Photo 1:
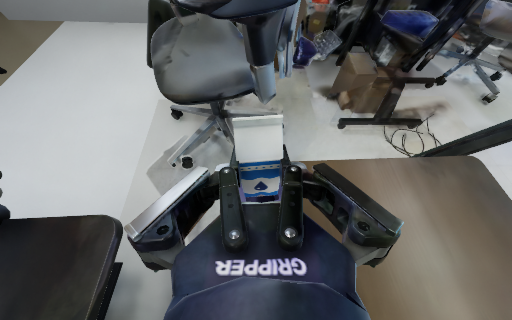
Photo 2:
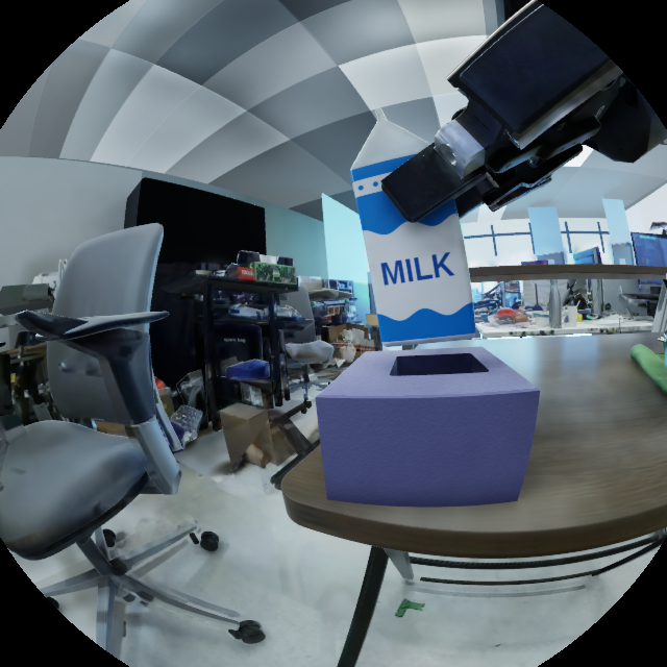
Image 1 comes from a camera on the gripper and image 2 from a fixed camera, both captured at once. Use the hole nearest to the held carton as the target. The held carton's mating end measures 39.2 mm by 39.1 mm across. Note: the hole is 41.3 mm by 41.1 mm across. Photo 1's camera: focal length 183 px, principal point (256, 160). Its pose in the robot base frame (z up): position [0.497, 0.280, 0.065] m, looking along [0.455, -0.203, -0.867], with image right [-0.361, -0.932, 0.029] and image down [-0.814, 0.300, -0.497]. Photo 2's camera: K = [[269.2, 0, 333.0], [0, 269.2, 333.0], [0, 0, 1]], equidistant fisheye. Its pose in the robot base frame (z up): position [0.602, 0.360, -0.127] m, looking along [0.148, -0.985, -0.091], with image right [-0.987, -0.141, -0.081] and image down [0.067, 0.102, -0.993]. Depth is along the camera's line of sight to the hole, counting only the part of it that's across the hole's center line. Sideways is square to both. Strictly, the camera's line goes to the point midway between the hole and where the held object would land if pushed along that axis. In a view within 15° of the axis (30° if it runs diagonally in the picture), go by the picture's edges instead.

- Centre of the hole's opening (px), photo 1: (260, 187)
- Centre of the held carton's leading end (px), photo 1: (260, 182)
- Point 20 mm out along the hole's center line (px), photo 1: (260, 181)
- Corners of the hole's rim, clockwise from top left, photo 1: (241, 175), (271, 170), (279, 199), (247, 206)
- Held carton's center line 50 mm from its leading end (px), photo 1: (259, 159)
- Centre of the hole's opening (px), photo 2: (436, 363)
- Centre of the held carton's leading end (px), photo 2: (431, 337)
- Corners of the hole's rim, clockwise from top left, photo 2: (396, 356), (471, 352), (490, 371), (388, 376)
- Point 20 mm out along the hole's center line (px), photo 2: (435, 319)
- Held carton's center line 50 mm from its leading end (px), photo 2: (414, 228)
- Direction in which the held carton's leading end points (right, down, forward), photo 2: [0.17, 0.98, 0.12]
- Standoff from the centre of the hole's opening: 12.2 mm
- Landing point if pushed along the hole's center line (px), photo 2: (432, 363)
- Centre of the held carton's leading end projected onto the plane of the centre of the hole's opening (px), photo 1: (260, 185)
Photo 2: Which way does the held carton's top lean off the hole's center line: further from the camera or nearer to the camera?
Nearer
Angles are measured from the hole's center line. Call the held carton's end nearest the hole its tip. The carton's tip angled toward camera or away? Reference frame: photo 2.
away
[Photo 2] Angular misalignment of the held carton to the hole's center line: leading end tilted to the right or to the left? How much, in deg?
Right, 4°
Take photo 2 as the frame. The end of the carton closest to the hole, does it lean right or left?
It leans right.
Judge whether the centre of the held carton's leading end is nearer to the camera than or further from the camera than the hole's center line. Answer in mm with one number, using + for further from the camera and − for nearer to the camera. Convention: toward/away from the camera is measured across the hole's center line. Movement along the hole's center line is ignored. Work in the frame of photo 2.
+0.2
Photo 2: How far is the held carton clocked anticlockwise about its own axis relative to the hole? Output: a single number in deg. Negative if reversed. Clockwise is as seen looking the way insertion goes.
-8
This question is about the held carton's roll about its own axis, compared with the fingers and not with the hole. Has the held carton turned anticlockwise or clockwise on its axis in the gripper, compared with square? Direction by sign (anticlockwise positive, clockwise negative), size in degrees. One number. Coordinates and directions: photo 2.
+3
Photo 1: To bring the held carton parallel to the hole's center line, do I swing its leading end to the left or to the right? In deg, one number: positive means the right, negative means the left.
-4
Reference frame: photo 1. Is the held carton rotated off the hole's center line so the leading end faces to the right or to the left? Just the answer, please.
Right
